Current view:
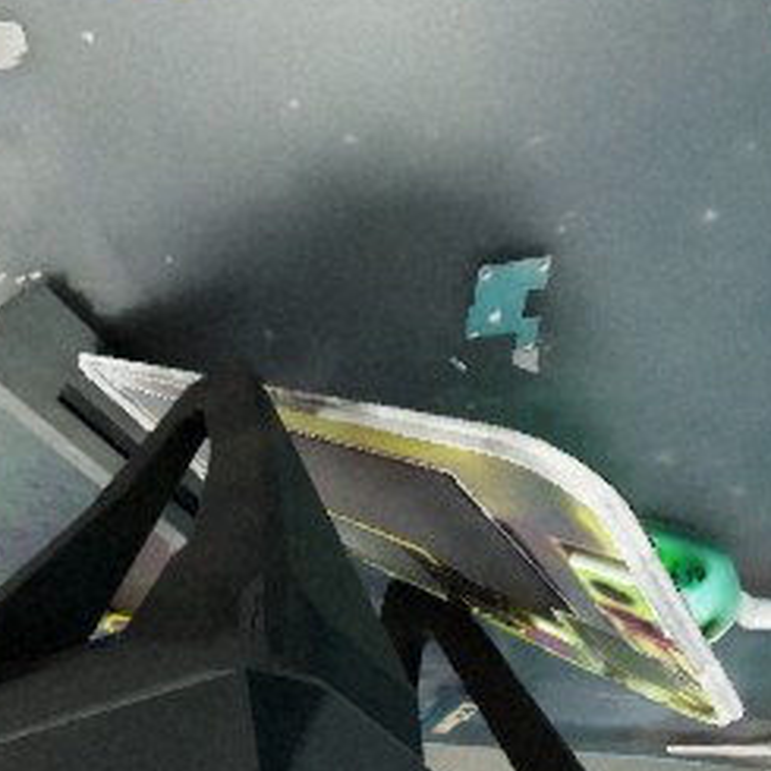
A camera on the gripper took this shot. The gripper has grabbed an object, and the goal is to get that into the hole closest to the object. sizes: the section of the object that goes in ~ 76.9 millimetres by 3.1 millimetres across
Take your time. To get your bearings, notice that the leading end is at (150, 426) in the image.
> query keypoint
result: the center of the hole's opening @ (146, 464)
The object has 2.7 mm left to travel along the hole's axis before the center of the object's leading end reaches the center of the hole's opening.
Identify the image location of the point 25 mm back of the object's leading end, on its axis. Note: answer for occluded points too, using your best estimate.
(184, 440)
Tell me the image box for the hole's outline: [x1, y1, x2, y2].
[54, 380, 223, 536]
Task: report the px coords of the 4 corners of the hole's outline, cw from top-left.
(67, 380), (223, 519), (214, 536), (54, 398)
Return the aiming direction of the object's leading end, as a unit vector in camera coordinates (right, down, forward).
[-0.56, -0.07, 0.82]
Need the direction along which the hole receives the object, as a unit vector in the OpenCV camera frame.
[-0.67, 0.09, 0.73]
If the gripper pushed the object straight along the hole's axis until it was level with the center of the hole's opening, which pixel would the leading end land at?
(146, 426)
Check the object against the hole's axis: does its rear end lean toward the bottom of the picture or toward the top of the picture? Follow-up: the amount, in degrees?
10.3° down
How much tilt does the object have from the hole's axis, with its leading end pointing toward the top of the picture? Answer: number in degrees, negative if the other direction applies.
10.3
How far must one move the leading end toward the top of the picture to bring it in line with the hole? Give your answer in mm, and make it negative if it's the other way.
-12.9
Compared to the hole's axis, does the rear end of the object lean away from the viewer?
No
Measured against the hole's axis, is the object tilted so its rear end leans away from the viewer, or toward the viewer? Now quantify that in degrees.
7.0° toward
